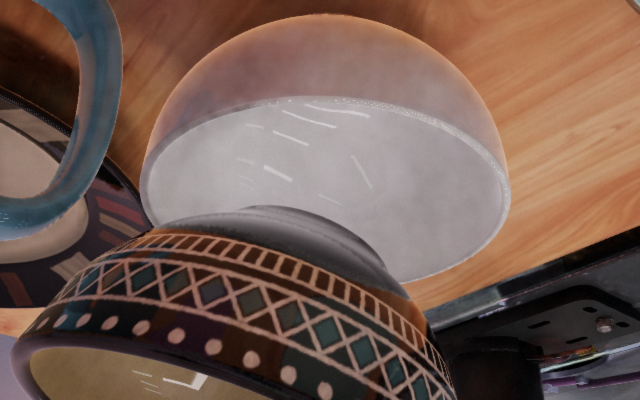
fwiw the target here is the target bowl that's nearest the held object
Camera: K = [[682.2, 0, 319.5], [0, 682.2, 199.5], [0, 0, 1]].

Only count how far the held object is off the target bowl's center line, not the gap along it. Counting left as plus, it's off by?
5.8 mm

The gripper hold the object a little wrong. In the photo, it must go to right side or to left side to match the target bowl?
Right side

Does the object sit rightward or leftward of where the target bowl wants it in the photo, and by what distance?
Leftward, 5.8 mm

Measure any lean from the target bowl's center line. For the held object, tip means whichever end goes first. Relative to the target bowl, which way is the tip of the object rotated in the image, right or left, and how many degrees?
Right, 16 degrees

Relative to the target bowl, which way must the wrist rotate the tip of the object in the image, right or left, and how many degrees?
Left, 16 degrees

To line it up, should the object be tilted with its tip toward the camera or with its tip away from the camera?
Tilt it 5° with its tip toward the camera.

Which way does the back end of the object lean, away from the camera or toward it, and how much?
Toward the camera, 5 degrees.

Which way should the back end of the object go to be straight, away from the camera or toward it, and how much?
Away from the camera, 5 degrees.

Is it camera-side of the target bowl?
Yes.

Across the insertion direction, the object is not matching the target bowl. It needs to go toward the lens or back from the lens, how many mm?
Back from the lens, 10.1 mm.

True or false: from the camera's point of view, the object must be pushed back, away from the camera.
True
